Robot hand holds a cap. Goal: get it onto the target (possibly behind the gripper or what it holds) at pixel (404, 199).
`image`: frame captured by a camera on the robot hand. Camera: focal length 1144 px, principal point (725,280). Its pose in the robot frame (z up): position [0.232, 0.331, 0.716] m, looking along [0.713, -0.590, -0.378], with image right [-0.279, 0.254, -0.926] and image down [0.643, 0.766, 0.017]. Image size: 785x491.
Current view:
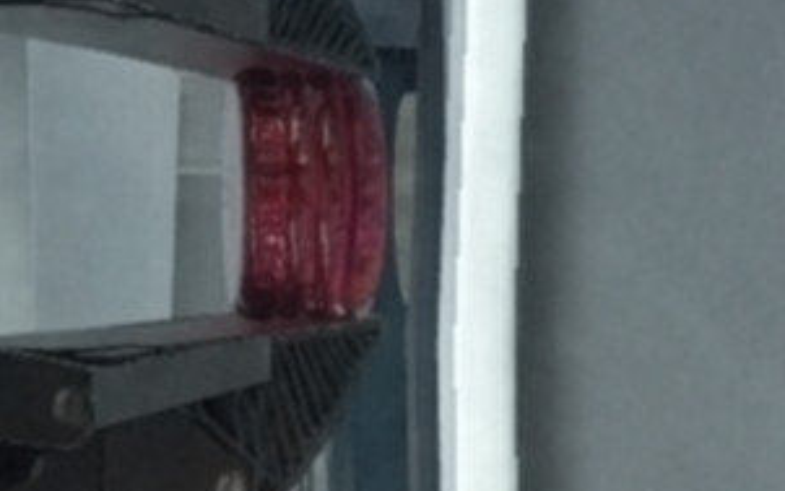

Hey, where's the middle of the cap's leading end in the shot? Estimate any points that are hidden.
(363,198)
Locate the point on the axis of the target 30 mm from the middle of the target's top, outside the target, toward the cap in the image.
(196,197)
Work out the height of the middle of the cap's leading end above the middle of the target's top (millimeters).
6
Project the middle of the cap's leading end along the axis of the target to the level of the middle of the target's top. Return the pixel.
(404,198)
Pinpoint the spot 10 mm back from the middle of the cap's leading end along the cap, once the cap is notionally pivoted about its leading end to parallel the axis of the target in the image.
(295,197)
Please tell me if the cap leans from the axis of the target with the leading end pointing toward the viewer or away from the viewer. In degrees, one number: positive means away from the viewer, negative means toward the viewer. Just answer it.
7.1
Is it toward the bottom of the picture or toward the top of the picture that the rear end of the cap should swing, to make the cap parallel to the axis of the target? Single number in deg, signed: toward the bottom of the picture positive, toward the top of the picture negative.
1.0
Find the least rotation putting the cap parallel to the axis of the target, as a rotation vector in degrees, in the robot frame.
[4, 6, 0]
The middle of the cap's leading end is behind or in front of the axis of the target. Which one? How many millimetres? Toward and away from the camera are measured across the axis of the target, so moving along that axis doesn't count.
Unclear from this view: somewhere between 8 mm in front and 7 mm behind. A closer look or another angle would help.
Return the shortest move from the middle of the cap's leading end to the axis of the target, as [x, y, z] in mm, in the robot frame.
[0.5, -0.3, 0.0]
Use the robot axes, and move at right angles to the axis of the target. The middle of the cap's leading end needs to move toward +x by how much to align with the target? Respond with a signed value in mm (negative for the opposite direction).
1
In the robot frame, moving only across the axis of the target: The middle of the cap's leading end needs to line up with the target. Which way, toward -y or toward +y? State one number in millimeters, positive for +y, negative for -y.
0
